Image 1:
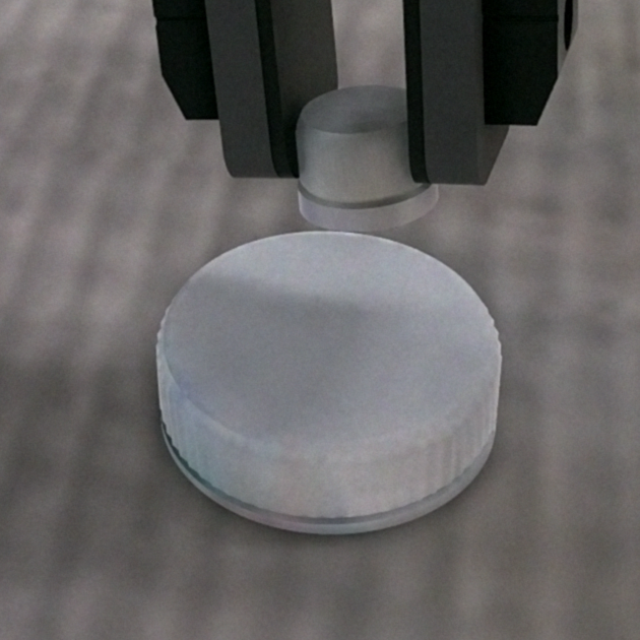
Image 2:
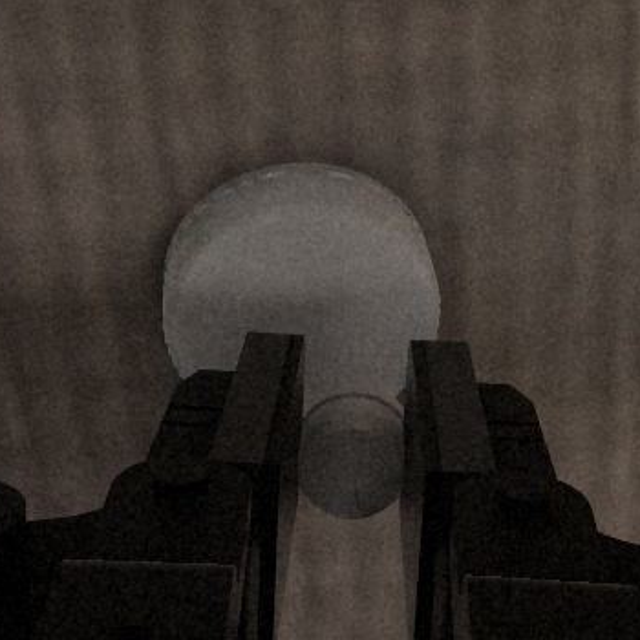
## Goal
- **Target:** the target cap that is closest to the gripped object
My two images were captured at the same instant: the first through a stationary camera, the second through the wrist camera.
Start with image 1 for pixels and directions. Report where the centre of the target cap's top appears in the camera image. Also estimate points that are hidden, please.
[326, 331]

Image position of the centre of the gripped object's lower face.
[368, 200]

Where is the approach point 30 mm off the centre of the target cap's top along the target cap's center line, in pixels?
[332, 113]

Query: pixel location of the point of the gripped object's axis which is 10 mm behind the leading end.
[360, 112]

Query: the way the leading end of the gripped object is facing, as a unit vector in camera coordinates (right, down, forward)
[0.18, 0.87, 0.47]

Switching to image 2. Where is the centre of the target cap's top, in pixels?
[304, 328]

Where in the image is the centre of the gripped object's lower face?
[354, 434]

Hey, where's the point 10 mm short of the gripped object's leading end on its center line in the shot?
[351, 474]

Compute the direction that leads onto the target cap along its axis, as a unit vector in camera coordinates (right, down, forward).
[-0.14, -0.47, 0.87]

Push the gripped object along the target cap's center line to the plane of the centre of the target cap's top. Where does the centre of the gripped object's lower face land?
[336, 338]

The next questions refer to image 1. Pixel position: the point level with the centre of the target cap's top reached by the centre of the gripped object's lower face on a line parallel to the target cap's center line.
[361, 349]

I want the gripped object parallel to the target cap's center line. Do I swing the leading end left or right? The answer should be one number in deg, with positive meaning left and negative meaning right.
7

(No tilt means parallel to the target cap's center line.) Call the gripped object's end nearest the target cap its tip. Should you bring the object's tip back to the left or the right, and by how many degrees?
The left, 7°

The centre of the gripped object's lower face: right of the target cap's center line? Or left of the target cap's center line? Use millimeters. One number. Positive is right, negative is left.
4.0

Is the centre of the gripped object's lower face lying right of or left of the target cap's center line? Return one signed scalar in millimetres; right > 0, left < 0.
4.0

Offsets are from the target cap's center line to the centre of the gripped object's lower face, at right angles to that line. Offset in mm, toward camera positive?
2.7 mm

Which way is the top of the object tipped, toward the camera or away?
away

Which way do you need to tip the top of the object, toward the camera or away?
toward
